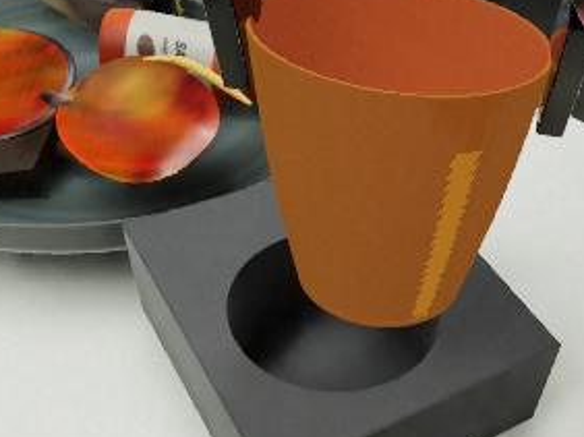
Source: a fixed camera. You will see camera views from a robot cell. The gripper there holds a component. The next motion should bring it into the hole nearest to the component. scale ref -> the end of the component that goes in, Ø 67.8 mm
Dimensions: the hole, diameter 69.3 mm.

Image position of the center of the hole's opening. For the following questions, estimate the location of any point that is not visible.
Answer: [336, 304]
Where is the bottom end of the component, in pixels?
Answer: [379, 277]
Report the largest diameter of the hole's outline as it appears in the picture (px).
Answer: 215 px
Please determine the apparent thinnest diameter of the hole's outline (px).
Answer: 160 px
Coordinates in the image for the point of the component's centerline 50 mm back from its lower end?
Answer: [392, 134]
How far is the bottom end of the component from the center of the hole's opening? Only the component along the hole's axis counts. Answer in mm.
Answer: 9.1 mm
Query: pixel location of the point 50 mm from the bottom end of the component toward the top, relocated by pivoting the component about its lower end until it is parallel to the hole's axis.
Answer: [392, 149]
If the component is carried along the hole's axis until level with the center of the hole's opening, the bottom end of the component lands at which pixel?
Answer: [377, 296]
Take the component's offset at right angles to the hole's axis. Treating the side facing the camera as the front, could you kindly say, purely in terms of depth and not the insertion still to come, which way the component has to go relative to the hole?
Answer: Toward the front
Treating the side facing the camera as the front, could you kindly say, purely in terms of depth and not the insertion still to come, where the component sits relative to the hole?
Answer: Behind it
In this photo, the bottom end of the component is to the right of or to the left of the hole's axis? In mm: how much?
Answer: Right, 13.2 mm
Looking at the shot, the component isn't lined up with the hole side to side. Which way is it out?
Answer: Right
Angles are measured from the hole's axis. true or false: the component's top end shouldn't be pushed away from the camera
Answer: true
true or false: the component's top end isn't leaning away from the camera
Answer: false
